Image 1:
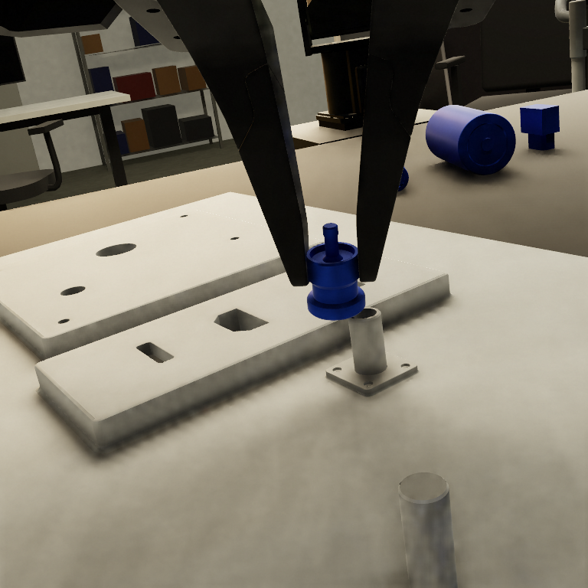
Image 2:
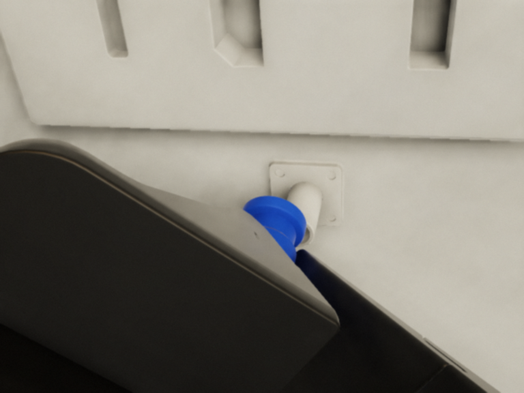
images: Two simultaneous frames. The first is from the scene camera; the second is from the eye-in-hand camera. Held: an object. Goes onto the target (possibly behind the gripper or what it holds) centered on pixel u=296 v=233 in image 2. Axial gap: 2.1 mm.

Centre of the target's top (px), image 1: (364, 313)
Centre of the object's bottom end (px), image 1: (336, 306)
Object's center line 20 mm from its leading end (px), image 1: (330, 233)
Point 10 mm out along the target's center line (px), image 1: (359, 275)
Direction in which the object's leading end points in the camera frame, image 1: [0.10, 0.88, 0.47]
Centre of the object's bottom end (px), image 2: (274, 219)
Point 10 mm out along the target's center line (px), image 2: (288, 262)
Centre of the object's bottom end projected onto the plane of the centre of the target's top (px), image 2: (275, 213)
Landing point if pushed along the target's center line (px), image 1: (337, 314)

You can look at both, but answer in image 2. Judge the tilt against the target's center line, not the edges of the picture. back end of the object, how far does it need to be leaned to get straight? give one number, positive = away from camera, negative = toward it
-8°

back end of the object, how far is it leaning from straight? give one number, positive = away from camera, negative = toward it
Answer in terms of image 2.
+8°

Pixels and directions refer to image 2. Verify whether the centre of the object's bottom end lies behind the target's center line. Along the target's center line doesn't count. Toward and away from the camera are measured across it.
No

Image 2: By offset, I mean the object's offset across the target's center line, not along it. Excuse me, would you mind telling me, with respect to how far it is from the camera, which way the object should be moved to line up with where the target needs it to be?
Farther from the camera

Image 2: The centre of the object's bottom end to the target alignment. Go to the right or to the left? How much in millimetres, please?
Right, 5.6 mm

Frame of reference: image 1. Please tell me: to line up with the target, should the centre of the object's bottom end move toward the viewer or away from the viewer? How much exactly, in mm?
Toward, 1.5 mm

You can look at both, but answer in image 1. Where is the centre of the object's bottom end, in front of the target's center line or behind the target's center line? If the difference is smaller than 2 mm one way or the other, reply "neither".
neither
